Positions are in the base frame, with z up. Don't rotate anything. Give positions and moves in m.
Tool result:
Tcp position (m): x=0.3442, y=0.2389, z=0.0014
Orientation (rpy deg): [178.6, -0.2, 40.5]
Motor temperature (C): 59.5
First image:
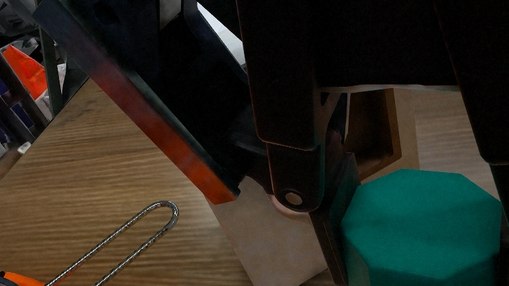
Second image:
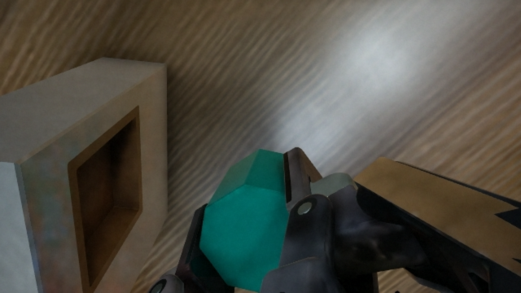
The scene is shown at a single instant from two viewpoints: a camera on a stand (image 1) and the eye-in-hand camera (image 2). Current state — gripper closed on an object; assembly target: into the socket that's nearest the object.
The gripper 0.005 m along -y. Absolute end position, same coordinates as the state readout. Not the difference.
x=0.3442, y=0.2339, z=0.0014
